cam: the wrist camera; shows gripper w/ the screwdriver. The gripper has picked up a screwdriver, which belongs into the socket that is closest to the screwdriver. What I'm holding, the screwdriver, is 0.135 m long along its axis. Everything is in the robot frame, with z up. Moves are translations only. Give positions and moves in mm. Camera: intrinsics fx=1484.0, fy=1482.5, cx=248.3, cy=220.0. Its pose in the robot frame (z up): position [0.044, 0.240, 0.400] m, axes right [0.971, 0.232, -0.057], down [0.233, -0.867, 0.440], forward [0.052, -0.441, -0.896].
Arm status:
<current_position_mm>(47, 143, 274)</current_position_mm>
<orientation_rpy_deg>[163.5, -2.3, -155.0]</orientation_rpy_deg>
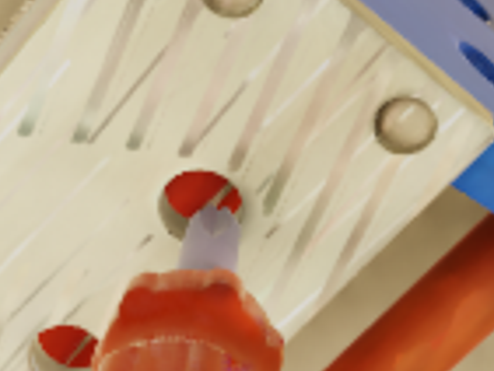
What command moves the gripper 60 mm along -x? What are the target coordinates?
(-13, 143, 274)
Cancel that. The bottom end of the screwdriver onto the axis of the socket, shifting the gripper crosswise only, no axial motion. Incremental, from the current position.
(-3, 0, 0)
